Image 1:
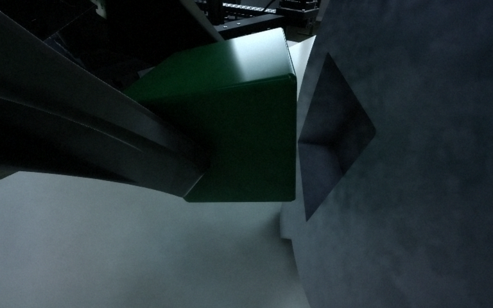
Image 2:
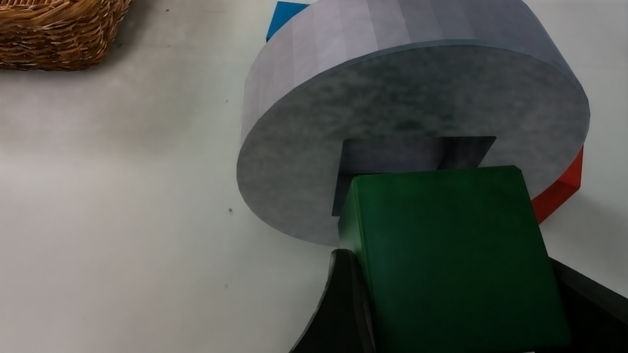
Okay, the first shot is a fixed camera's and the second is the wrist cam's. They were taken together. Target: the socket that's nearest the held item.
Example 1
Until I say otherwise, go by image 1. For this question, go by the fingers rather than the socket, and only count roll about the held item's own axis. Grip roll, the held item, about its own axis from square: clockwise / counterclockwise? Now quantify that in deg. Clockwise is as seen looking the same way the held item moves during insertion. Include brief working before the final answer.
Across its leading end, its midline runs from (288, 42) to (290, 157)
Square in the fingers, that would run from (288, 42) to (290, 156)
So it's rolled about 1° counterclockwise
Answer: Counterclockwise, 1°

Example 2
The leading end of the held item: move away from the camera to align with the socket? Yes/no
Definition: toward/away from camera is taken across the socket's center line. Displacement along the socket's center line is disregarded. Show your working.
Image 1: leading end at (289, 115), socket at (316, 139)
Image 2: leading end at (414, 197), socket at (403, 181)
Let g be the gap along the axis, d the offset away from image 1's camera, and s the offset downward in image 1
s ≈ -8.9 mm
In image 1 it looks 11.0 mm out along the axis: 0.95 g + 0.3 d + 0.02 s = 11.0
In image 2 it looks 2.3 mm across the axis (right is positive): -0.95 d + 0.31 s = 2.3
Solving: g = 13.4 mm, d = -5.3 mm
Answer: Yes

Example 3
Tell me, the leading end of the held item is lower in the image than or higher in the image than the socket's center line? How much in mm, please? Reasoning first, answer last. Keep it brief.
Leading end at (289, 115), socket at (316, 139)
Gap along the axis ≈ 13.5 mm
Pushed straight in, it lands at (324, 118)
Its miss has a component of 22.2 px up in the image
Scale that way ≈ 2.48 px/mm
Offset = 22.2 / 2.48 = 9.0 mm
Answer: Higher, 9.0 mm

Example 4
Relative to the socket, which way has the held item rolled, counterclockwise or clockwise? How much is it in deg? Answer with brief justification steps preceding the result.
Across its leading end, its midline runs from (288, 42) to (290, 157)
Matched to the socket, that would run from (288, 42) to (290, 156)
So it's rolled about 1° counterclockwise
Answer: Counterclockwise, 1°

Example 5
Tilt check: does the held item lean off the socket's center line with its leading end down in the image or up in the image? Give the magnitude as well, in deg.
Up, 11°

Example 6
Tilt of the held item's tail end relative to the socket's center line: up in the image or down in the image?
Down

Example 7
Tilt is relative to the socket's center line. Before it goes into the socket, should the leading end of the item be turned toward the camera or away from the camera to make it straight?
away

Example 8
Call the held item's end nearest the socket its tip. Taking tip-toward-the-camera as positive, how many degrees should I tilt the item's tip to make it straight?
-6 degrees

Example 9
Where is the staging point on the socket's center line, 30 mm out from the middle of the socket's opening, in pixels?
(247, 133)

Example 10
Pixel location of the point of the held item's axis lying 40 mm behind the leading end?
(198, 126)

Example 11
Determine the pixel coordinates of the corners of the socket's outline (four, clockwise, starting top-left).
(327, 51), (378, 132), (306, 222), (297, 142)

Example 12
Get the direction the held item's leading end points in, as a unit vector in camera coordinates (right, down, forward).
[0.97, -0.07, -0.22]

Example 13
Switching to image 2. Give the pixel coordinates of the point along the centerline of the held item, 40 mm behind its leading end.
(438, 320)

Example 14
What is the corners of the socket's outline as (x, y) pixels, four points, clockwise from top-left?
(343, 138), (498, 135), (447, 213), (331, 216)

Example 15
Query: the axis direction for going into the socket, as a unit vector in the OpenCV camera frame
[-0.06, -0.82, 0.57]

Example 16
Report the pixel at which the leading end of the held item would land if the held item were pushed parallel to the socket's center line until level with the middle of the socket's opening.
(406, 165)

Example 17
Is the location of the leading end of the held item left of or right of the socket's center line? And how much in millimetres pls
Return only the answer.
Right, 2.4 mm

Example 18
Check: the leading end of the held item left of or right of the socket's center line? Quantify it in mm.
Right, 2.4 mm
